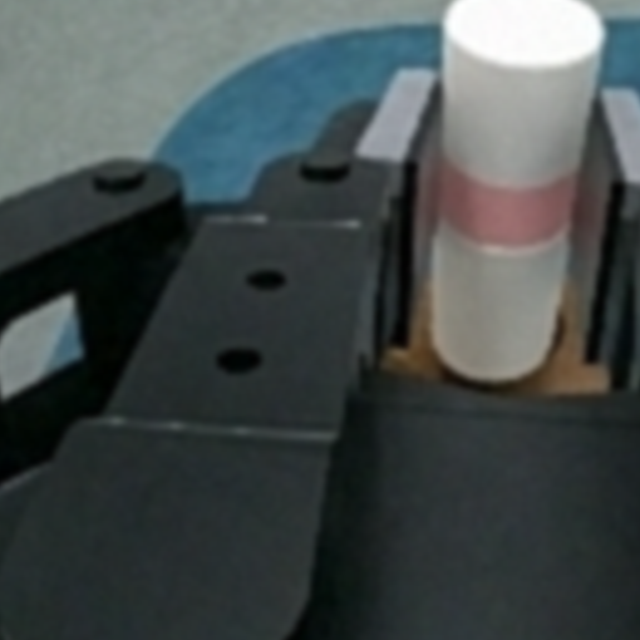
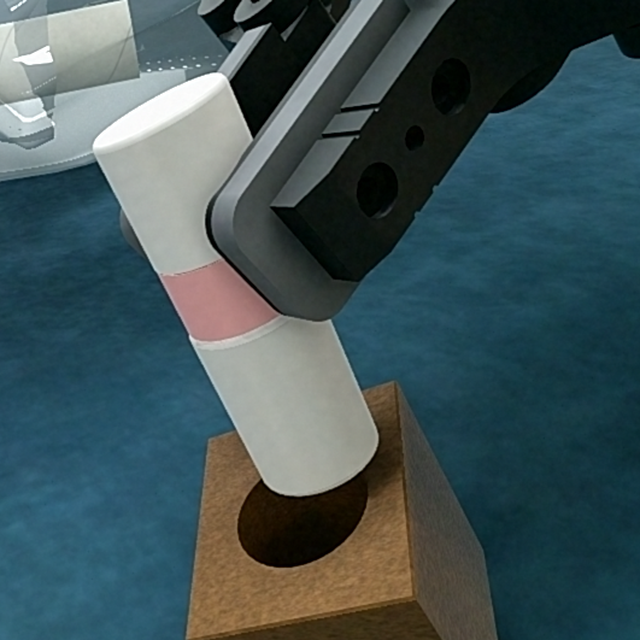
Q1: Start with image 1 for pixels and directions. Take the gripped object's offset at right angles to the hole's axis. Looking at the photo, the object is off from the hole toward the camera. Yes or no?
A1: Yes
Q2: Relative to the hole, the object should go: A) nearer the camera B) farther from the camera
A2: B
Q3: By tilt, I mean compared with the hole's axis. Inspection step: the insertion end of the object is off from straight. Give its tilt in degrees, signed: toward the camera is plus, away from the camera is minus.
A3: -10°
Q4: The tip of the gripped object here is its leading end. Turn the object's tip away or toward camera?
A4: toward
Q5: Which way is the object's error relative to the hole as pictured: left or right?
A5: Left
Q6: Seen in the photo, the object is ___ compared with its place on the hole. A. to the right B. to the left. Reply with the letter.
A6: B
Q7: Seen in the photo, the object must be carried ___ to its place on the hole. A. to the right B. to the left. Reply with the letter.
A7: A
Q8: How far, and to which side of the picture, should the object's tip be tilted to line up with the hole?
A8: 6° to the right
